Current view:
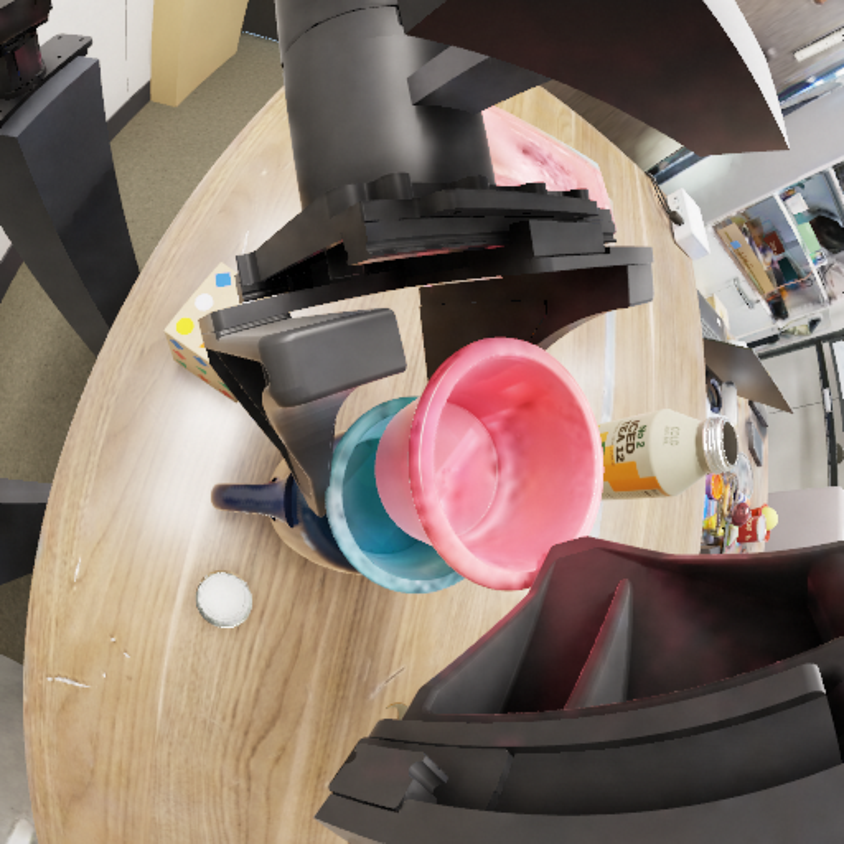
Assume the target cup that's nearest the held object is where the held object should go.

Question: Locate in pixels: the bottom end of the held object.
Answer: [441, 470]
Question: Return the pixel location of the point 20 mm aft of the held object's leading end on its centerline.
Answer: [473, 467]
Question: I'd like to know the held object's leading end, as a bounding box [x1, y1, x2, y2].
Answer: [373, 398, 497, 542]
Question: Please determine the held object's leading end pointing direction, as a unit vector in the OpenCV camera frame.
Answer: [-0.48, 0.14, 0.87]
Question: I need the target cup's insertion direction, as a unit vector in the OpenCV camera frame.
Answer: [-0.44, 0.17, 0.88]
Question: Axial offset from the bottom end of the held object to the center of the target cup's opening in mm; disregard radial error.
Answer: 7.2 mm
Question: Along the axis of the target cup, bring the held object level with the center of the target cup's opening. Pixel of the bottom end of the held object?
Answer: [432, 471]
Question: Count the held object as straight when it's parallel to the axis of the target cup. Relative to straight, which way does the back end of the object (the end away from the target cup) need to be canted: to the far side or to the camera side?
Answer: Camera side
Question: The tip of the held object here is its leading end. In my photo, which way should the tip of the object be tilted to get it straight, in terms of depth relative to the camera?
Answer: Away from the camera
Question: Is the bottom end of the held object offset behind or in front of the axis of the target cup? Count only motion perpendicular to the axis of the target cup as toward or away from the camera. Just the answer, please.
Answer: Behind
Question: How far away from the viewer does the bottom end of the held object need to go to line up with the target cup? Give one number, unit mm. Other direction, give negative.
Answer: -3.2
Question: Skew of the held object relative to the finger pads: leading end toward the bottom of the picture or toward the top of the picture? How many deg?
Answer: 0.6° up
